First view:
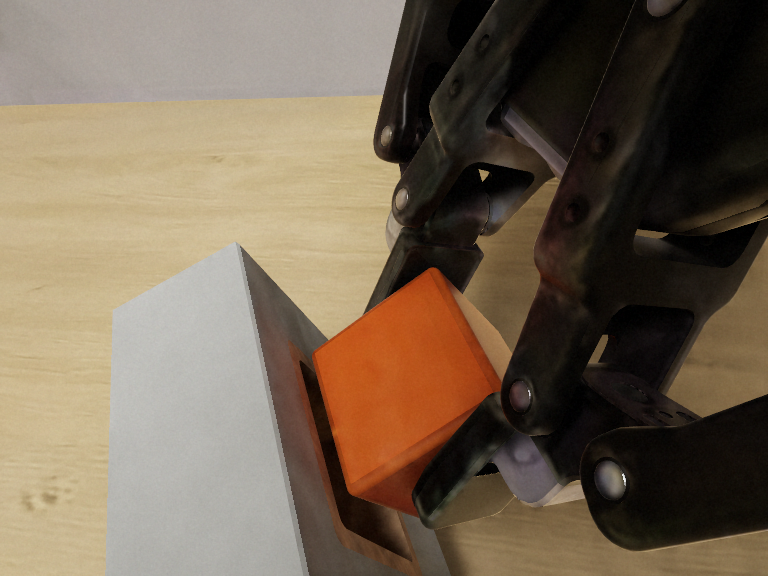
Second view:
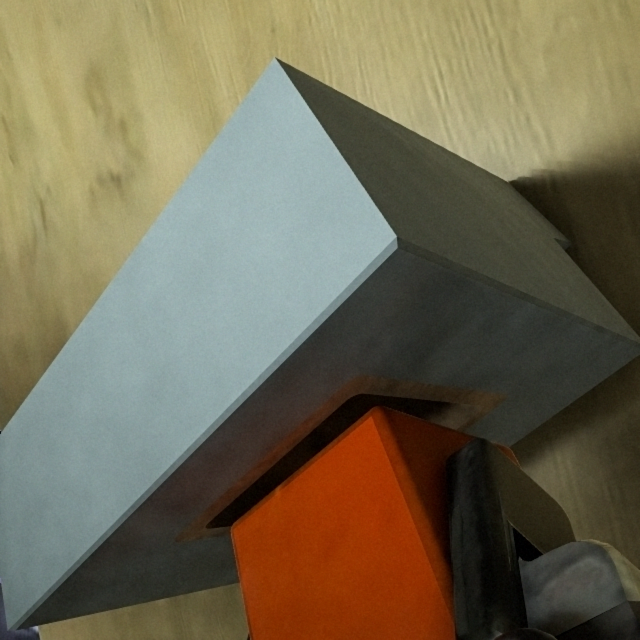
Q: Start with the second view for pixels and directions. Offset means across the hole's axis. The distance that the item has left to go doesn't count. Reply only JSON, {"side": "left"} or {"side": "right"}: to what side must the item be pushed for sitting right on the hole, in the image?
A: {"side": "left"}
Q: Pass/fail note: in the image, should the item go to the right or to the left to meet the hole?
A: To the left
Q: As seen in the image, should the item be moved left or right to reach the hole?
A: Left
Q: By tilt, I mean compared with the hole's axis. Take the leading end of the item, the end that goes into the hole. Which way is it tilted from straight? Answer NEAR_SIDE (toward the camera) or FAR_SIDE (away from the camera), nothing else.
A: FAR_SIDE
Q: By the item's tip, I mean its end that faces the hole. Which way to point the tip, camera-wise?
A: Toward the camera.
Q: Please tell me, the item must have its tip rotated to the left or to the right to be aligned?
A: To the left.
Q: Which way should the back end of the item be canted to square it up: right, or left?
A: It should be canted right.
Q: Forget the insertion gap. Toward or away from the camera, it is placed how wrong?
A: Too much toward the camera
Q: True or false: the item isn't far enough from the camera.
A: True
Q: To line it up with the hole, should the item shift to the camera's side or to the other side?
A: the other side
